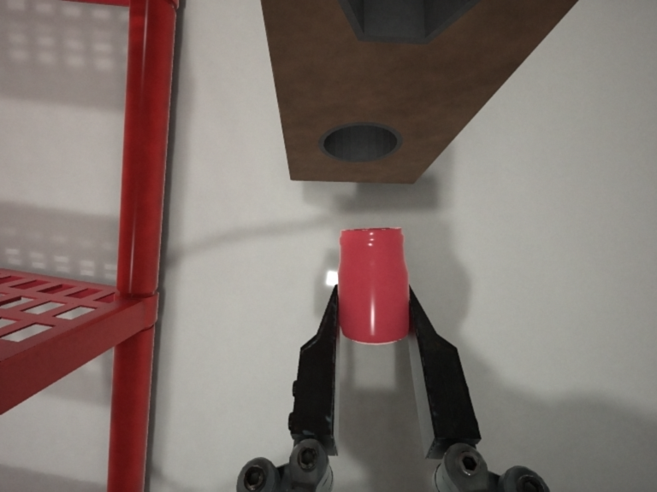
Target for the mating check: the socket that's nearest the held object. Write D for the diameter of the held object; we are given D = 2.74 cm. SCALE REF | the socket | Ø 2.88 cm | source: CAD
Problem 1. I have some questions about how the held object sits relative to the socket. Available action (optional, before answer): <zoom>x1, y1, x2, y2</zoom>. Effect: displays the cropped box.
<zoom>190, 30, 560, 400</zoom>
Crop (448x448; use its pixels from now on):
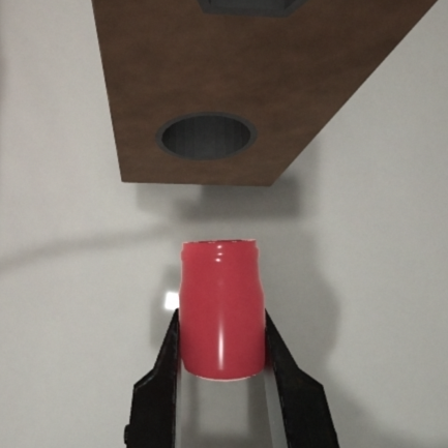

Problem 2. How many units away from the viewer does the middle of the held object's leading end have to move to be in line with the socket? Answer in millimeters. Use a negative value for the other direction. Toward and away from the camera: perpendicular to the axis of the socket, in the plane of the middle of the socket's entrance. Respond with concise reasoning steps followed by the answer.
Leading end at (218, 241), socket at (205, 139)
Gap along the axis ≈ 33.7 mm
Pushed straight in, it lands at (217, 143)
Its miss has a component of 4.4 px away from the viewer
Scale that way ≈ 1.42 px/mm
Offset = 4.4 / 1.42 = 3.1 mm
Answer: -3.1

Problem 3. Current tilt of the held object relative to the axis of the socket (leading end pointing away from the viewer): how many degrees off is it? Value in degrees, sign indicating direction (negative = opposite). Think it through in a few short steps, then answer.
If it were straight, the held object would be seen about 77° from end-on
It's seen about 92° from end-on
Its rear end leans 92 - 77 = 15° away from the viewer, so its leading end points toward the viewer
Answer: -15

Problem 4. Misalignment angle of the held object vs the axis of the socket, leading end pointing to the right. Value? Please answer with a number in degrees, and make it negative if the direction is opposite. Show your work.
Leading end at (218, 241)
30 mm back along its center line: (222, 333)
If it were straight, that would be at (220, 336)
The difference has a component of 2.5 px to the right
At about 3.18 px/mm, that's 2.5 / 3.18 = 0.8 mm
Its rear end leans asin(0.8 / 30) = 2° that way, so its leading end points to the left
Answer: -2

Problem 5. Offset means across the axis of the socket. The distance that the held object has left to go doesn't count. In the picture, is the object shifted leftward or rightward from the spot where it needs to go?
It's shifted rightward.

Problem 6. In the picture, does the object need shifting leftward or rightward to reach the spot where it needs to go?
It needs shifting leftward.
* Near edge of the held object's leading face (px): (219, 242)
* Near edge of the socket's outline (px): (204, 115)
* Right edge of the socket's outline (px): (250, 137)
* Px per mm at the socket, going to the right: 3.1
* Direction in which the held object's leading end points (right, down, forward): [-0.05, -1.00, -0.08]
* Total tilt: 14°
